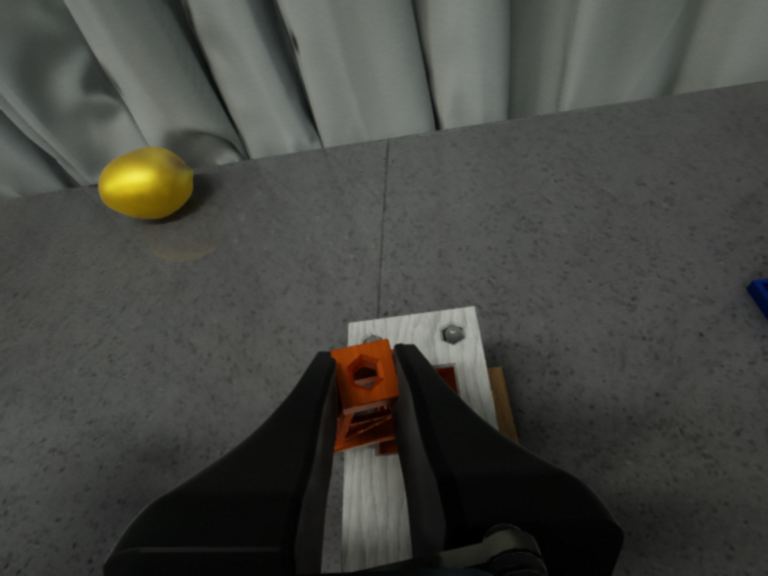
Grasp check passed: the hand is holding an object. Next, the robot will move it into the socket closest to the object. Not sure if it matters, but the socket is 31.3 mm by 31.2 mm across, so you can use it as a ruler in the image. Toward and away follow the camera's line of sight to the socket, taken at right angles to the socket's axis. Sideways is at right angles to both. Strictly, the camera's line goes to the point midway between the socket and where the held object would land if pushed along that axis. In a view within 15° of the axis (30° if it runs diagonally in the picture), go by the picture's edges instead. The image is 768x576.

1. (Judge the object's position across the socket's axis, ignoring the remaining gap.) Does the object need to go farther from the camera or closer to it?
Closer to the camera, by 7.9 mm.
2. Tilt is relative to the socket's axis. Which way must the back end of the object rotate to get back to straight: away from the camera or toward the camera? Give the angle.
Away from the camera, 16°
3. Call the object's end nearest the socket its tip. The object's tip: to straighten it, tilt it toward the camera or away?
Toward, by 16°.
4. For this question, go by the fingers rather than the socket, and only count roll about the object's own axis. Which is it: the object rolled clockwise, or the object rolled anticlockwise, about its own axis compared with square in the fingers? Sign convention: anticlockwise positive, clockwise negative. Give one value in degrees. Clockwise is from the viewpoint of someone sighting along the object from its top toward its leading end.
11
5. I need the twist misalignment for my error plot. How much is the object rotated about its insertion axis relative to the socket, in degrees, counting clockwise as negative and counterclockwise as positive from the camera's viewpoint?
11°
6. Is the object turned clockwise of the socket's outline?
No.
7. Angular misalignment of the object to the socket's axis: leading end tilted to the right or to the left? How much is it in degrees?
8 deg left
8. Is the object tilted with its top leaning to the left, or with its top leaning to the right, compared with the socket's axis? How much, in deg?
8 deg right
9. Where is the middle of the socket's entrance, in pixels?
[417, 407]
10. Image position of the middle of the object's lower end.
[365, 402]
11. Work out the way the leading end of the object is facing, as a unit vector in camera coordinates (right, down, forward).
[-0.05, 0.45, 0.89]
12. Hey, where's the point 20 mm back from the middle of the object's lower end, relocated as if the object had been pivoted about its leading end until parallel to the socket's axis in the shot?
[350, 379]
